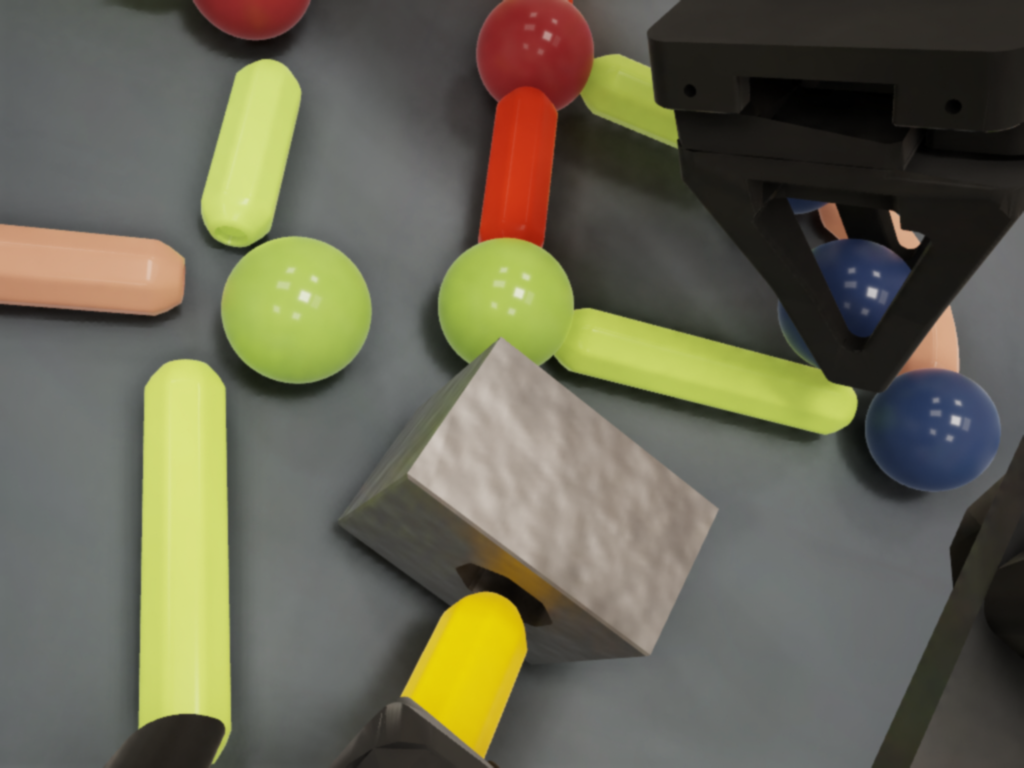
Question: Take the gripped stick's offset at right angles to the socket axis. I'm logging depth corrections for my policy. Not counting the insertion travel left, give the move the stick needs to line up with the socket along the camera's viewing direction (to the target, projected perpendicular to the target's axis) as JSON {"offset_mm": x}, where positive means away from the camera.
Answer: {"offset_mm": -2}

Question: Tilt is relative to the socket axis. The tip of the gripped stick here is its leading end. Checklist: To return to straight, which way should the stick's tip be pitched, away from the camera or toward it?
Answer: The tip should be pitched 21° toward the camera.

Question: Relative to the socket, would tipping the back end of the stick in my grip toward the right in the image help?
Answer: No

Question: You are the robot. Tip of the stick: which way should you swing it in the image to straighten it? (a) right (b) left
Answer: a
